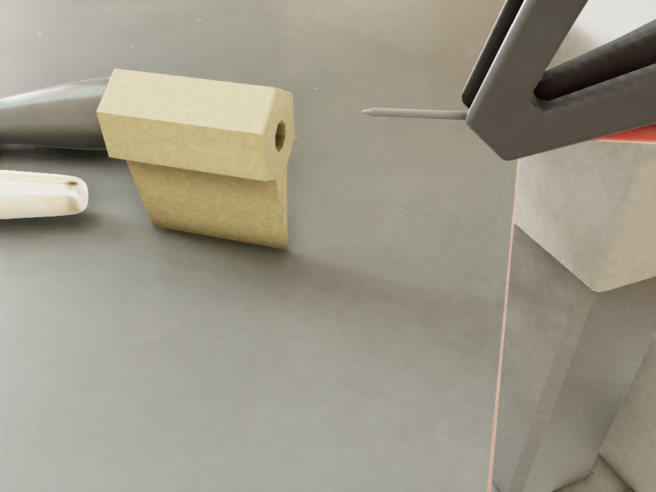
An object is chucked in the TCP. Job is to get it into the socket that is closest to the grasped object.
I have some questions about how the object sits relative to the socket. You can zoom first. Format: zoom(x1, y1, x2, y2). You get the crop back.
zoom(210, 0, 480, 270)
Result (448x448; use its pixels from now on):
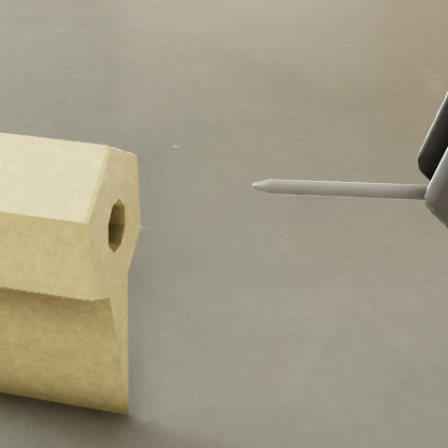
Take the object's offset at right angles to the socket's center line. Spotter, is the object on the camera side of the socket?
No
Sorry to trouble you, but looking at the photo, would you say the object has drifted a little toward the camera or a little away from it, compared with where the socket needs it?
away
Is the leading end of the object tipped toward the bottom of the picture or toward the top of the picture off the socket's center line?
Down
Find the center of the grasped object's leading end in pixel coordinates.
[252, 186]
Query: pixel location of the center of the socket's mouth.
[116, 225]
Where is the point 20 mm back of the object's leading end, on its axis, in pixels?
[386, 191]
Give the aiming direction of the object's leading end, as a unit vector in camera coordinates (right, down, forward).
[-0.96, -0.10, 0.28]
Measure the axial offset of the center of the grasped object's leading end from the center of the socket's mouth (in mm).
20 mm
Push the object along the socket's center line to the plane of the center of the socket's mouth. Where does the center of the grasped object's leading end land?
[125, 170]
